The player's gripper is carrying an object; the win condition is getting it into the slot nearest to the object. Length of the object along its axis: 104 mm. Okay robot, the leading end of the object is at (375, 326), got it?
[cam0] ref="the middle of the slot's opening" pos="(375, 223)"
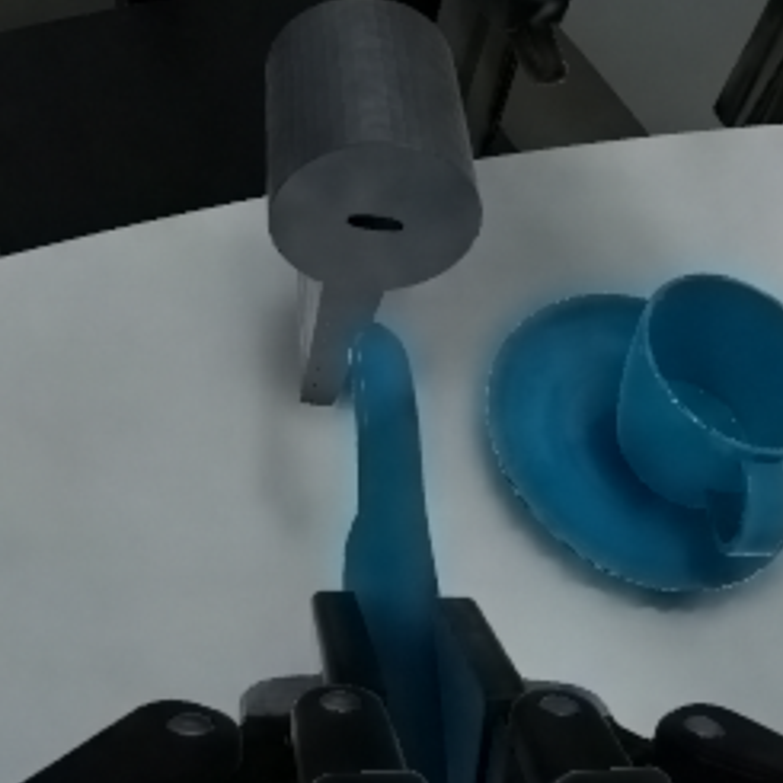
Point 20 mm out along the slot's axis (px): (381, 290)
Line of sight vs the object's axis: 44°
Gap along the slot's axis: 34 mm
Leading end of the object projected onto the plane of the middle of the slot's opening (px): (366, 207)
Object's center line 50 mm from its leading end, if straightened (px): (388, 550)

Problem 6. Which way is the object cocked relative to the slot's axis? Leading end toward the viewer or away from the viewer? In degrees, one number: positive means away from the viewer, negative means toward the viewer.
7

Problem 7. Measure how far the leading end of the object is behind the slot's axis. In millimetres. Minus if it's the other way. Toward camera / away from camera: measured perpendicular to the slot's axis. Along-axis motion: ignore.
-5

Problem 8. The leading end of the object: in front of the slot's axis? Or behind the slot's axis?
In front

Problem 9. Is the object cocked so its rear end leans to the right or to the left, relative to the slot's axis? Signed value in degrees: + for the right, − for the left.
1

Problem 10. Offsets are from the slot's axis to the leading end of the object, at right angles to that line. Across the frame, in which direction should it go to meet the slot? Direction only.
right

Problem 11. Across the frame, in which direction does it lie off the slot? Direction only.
left
